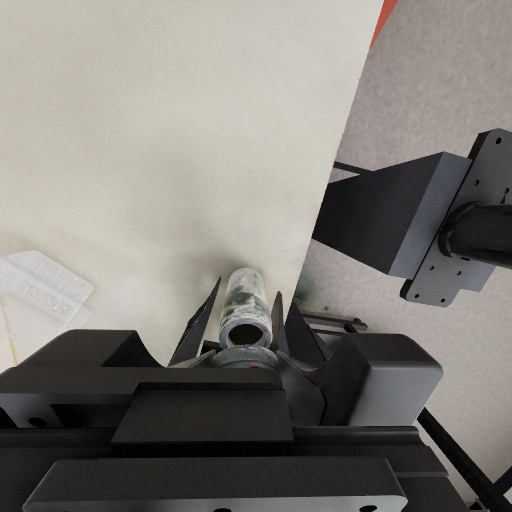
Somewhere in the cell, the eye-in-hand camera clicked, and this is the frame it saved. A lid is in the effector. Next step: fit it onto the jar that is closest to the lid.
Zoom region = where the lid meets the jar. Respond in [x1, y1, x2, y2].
[170, 270, 290, 390]
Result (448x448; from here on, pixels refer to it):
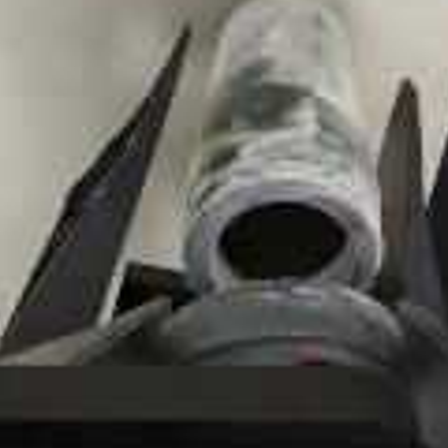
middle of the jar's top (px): [282, 261]
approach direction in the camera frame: [-0.06, -0.29, 0.96]
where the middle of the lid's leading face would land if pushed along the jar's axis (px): [279, 293]
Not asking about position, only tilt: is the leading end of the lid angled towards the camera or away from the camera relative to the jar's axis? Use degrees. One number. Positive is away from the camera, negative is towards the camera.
-14
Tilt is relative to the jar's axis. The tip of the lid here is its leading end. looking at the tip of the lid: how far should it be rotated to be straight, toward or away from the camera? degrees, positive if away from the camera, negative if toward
+14°
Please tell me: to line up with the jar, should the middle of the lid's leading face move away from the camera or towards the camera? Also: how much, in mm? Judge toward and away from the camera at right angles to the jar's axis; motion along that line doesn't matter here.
8.9 mm towards
